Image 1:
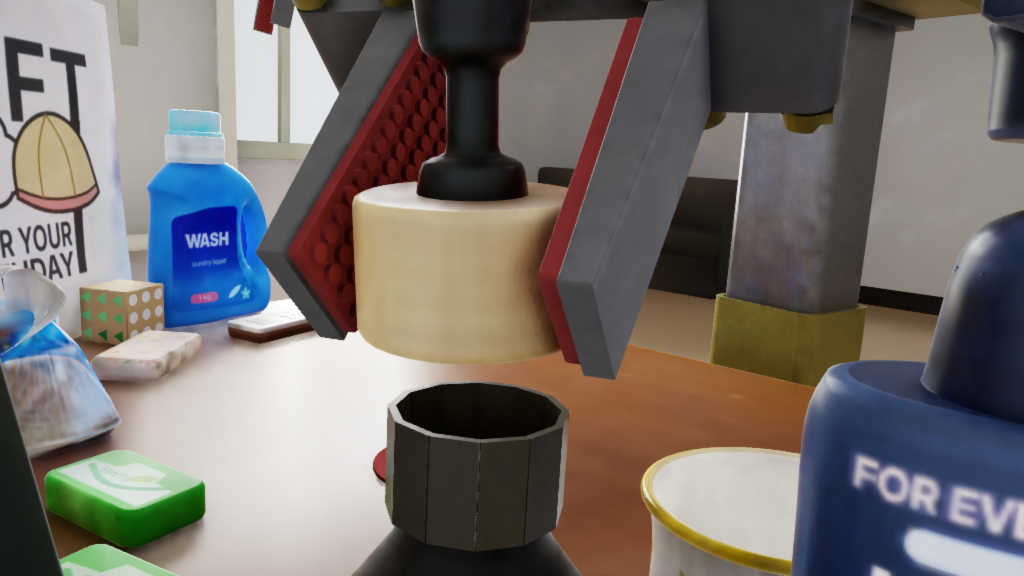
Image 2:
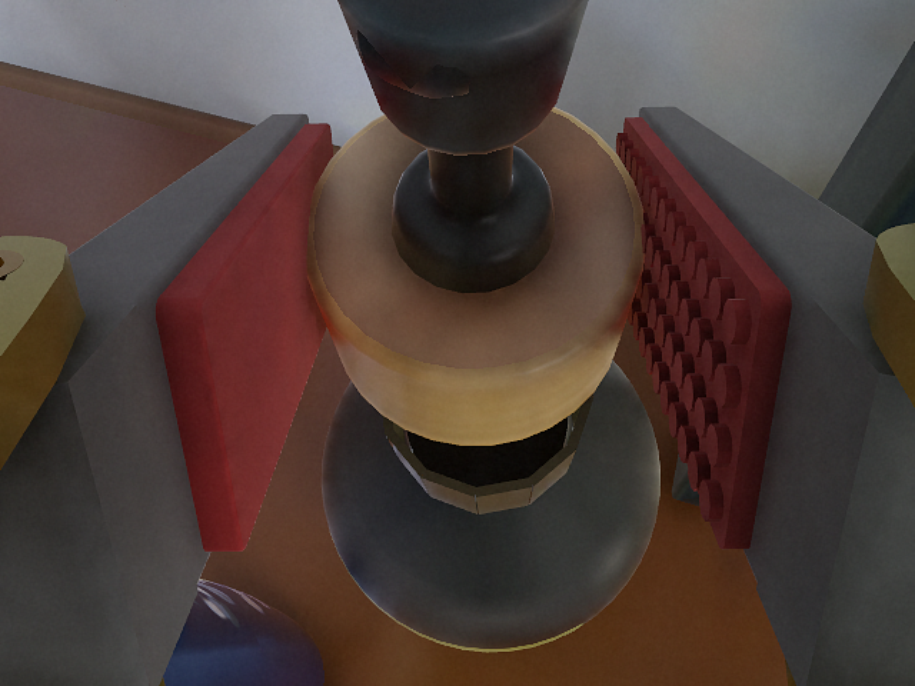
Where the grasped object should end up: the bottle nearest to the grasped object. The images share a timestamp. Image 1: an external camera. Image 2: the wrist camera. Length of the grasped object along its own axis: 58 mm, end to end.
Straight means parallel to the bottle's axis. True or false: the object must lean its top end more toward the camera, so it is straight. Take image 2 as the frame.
True
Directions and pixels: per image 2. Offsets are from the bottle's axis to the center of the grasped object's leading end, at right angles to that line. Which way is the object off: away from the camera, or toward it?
away
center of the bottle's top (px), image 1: [479, 408]
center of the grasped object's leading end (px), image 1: [473, 327]
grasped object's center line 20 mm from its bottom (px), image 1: [472, 206]
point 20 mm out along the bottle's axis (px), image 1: [485, 296]
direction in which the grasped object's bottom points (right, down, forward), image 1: [-0.01, 0.97, 0.26]
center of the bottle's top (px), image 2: [483, 388]
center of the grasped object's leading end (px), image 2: [476, 312]
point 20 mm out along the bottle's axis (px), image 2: [481, 344]
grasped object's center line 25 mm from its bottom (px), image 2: [472, 205]
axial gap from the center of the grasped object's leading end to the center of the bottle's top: 15.8 mm
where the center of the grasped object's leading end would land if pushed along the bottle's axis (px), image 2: [479, 350]
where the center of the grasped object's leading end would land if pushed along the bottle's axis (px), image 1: [468, 418]
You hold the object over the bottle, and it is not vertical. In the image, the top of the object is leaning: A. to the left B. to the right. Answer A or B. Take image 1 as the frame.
A
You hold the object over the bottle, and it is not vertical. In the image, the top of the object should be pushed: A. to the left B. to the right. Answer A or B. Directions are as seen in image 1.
B
